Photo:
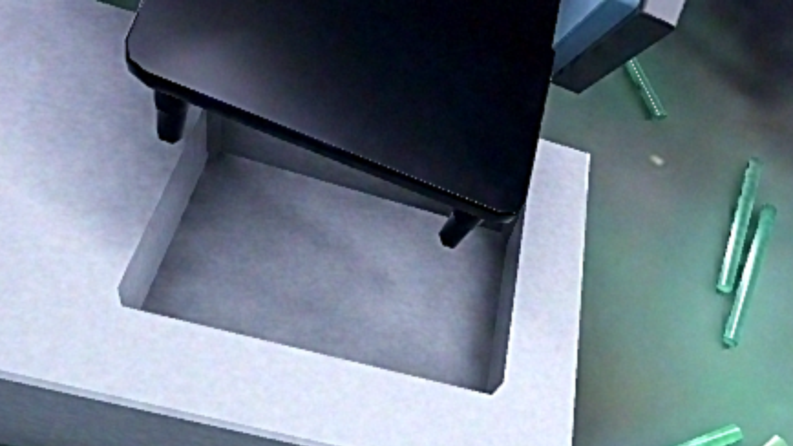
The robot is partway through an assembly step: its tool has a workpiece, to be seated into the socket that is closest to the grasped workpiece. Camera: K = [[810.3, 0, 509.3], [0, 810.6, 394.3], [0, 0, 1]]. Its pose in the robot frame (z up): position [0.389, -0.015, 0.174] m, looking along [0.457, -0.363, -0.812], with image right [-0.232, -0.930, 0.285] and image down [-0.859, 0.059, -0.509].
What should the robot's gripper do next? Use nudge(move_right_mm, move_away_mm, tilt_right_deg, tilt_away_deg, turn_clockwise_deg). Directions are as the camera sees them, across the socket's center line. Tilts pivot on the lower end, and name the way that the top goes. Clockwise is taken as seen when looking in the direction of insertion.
nudge(3.2, -16.1, -7, 14, 0)

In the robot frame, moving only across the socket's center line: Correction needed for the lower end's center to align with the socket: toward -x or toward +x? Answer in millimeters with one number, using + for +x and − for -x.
-16.4

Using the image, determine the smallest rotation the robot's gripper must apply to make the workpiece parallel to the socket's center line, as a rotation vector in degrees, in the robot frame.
[-4, 15, 0]

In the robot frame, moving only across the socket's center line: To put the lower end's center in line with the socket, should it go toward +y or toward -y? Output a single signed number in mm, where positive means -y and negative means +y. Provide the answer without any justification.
-0.9

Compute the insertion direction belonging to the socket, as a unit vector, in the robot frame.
[0.00, 0.00, -1.00]

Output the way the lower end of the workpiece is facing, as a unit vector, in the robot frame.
[0.26, 0.07, -0.96]

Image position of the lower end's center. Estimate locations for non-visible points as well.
(345, 99)

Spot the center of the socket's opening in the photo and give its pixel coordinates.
(348, 236)

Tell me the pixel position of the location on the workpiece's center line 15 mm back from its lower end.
(373, 23)

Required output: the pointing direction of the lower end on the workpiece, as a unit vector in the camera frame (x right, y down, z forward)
[-0.40, 0.27, 0.88]

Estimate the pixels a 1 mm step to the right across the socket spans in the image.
7.8

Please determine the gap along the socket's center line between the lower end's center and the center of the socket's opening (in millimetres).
8.3 mm

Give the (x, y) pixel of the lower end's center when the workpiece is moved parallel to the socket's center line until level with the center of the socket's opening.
(338, 146)
